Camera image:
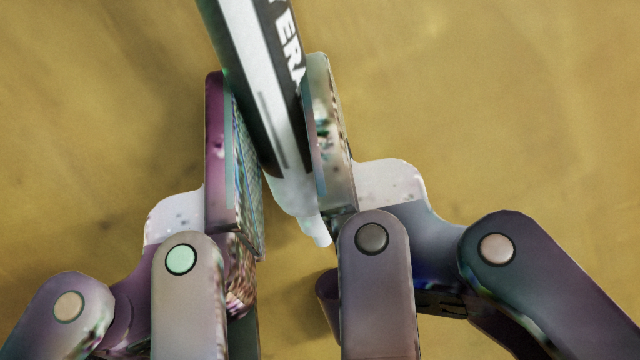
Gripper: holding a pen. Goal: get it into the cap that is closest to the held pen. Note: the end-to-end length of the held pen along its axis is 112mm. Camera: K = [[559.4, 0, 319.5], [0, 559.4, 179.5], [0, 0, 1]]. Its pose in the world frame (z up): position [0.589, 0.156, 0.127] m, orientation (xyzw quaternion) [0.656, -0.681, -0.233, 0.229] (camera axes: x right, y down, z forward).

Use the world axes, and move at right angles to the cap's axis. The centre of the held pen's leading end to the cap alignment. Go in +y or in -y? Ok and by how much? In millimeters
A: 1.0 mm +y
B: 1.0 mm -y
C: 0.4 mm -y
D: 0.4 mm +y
A

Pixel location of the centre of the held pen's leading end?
[323, 240]

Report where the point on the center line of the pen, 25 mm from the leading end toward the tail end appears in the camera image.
[304, 181]

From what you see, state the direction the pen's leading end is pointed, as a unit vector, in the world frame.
[-0.97, -0.17, -0.15]

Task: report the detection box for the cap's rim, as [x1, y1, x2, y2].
[319, 270, 355, 299]

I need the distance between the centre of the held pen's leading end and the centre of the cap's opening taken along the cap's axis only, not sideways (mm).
23.1

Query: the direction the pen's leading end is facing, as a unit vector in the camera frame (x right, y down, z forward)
[0.20, 0.67, 0.72]

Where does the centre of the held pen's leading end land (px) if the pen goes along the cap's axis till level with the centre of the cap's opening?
[340, 292]

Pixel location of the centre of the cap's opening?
[337, 284]

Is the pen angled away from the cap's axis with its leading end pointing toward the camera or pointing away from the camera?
Away

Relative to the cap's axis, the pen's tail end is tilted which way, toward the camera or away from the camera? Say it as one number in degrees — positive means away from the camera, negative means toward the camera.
-8.8

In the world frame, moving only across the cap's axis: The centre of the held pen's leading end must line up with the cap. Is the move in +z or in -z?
-z

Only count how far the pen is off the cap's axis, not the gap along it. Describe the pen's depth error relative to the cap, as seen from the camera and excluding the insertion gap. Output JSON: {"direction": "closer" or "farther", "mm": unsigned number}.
{"direction": "closer", "mm": 3.6}

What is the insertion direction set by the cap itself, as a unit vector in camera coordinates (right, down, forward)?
[0.23, 0.77, 0.60]

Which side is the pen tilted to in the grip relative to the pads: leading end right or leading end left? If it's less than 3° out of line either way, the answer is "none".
none

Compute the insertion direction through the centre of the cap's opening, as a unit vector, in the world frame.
[-0.98, -0.20, 0.00]
